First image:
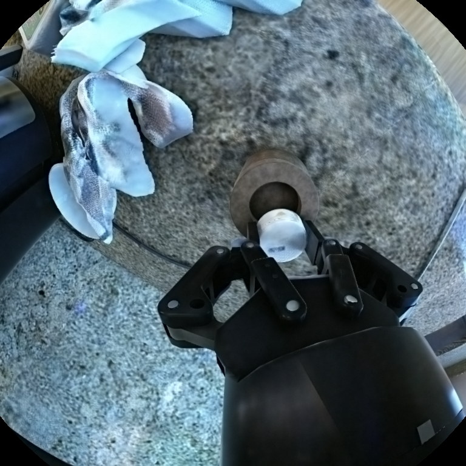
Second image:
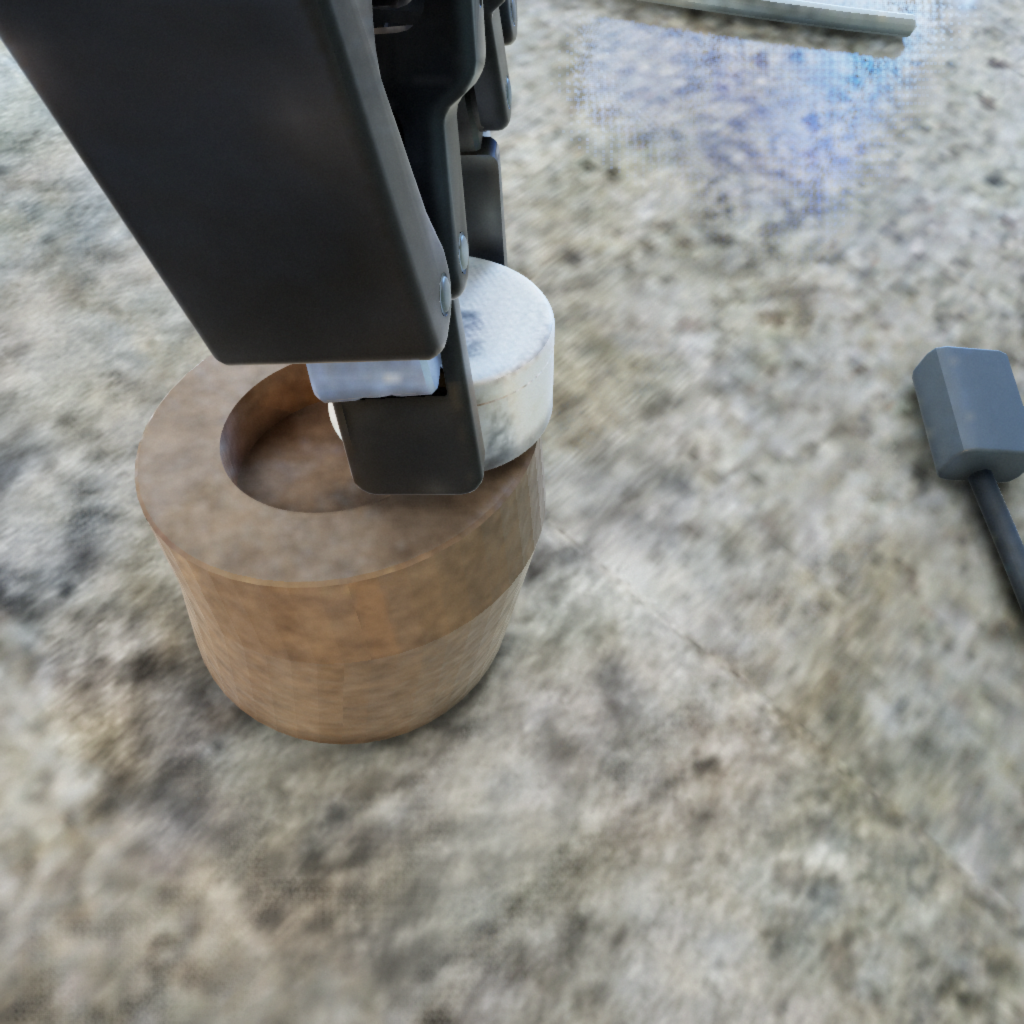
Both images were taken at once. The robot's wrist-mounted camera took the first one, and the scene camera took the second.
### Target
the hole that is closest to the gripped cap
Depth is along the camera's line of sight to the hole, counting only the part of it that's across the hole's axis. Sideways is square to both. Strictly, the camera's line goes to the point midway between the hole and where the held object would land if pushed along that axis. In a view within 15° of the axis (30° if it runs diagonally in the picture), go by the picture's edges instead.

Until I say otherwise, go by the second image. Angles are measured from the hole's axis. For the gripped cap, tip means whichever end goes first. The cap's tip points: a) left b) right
a

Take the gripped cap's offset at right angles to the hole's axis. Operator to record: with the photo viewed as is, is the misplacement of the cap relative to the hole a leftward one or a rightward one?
Rightward
